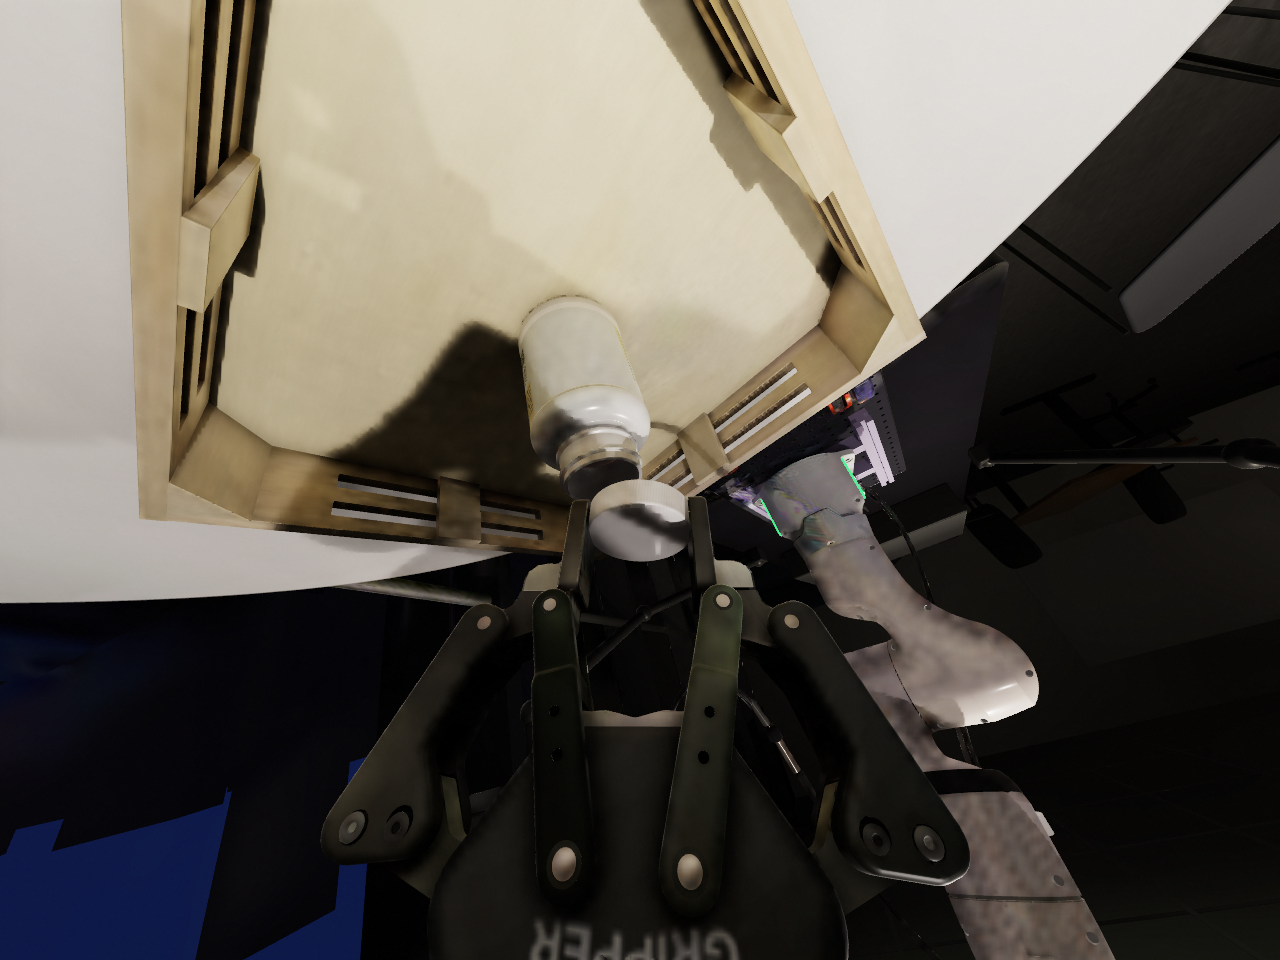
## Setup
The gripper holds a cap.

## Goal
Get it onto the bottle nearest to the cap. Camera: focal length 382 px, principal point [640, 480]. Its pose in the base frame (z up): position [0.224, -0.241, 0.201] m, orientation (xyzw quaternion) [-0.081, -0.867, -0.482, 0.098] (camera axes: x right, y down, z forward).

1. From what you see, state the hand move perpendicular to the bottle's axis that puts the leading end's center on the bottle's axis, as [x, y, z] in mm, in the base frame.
[11.3, 3.3, 0.0]

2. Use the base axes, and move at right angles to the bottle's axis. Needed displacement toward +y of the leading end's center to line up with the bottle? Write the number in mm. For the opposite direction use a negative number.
3.3

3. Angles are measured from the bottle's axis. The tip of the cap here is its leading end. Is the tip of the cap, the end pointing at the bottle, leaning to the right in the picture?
Yes

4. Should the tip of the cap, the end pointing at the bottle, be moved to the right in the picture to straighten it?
No

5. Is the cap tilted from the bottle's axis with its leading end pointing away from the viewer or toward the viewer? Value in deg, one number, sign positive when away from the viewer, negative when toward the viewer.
11

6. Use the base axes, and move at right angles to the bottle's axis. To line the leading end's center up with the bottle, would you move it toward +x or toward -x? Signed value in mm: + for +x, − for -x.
11.3

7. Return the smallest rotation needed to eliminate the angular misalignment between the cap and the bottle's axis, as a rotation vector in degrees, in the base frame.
[-11, -15, 0]
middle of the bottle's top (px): [604, 481]
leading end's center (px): [640, 512]
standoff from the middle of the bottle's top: 20.6 mm
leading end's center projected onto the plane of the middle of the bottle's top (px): [628, 471]
